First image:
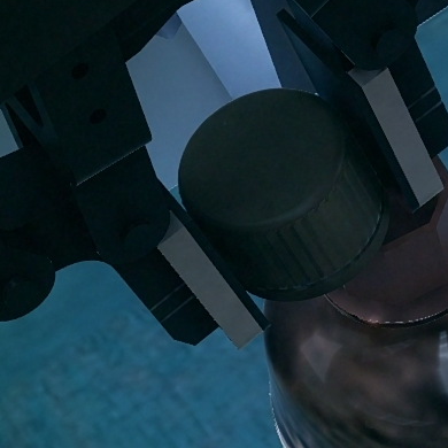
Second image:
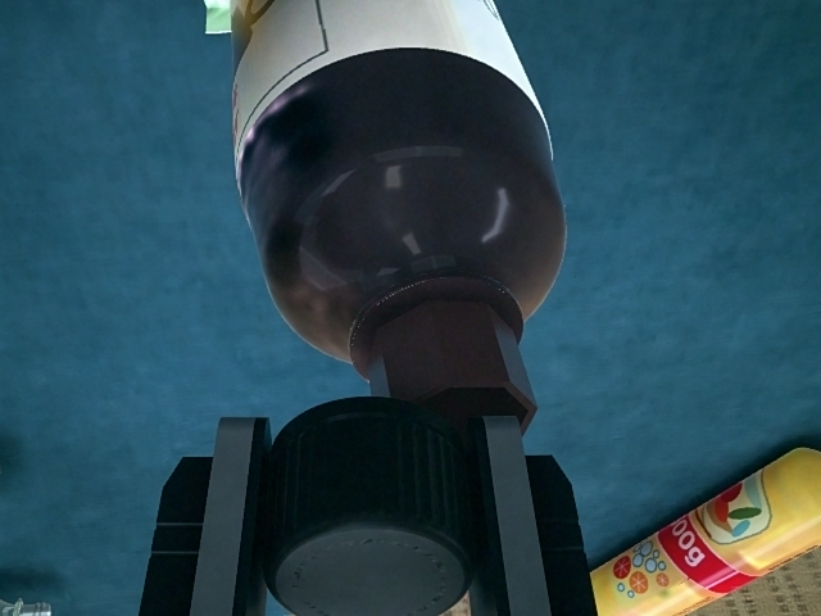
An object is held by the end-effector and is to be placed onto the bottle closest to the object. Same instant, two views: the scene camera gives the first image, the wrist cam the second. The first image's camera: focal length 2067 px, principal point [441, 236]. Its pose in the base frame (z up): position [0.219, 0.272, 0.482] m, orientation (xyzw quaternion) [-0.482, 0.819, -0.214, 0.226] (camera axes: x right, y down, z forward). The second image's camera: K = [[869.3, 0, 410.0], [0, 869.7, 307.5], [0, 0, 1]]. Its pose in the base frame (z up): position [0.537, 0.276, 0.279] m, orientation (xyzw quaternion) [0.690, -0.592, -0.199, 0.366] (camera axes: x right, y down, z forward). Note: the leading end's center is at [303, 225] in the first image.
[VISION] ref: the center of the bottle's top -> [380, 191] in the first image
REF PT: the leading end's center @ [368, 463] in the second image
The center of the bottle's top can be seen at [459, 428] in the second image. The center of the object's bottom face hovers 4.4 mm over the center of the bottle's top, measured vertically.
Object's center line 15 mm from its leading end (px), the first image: [270, 173]
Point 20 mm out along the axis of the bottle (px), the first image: [357, 119]
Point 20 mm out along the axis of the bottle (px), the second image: [486, 545]
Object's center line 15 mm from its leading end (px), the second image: [370, 551]
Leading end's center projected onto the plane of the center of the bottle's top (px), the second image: [364, 438]
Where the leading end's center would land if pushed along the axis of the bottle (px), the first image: [309, 240]

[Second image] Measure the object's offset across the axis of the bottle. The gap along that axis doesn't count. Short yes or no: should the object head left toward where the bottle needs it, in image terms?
No

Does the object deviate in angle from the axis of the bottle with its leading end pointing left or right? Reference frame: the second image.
Right

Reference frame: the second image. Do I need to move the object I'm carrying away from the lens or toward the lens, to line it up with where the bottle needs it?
I need to move it away from the lens.

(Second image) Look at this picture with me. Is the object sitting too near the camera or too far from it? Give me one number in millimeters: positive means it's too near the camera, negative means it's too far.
+2.2 mm

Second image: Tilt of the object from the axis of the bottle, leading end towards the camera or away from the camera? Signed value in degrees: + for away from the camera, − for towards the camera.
+6
